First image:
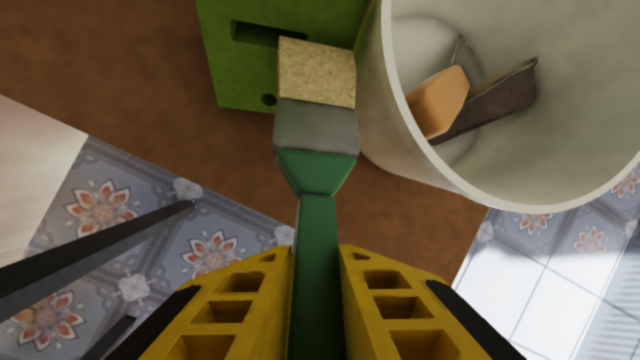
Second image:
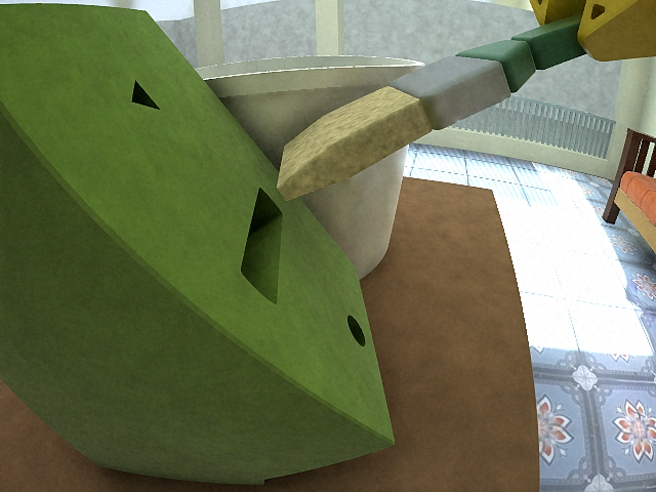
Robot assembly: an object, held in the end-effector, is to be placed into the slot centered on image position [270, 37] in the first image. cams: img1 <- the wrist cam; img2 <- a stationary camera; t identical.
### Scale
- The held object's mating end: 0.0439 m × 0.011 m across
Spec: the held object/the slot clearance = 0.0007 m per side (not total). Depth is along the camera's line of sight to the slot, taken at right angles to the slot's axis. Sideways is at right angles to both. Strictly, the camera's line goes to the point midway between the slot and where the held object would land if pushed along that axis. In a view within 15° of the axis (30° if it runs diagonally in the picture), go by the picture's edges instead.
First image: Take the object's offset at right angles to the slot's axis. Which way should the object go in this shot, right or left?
It should go left.

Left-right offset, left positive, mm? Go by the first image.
-28 mm

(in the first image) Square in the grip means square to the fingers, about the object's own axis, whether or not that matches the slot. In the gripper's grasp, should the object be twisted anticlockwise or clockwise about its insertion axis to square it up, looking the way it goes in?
Anticlockwise

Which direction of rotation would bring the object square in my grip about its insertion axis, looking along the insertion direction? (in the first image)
Counterclockwise

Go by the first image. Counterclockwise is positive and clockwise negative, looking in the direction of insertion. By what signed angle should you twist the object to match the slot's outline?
+2°

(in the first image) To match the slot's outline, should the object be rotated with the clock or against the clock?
against

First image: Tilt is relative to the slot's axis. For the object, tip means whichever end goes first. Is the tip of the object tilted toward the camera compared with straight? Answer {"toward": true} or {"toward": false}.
{"toward": true}

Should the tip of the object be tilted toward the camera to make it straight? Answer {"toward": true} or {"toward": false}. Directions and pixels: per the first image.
{"toward": false}

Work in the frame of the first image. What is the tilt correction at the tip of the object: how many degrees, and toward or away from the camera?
5° away from the camera
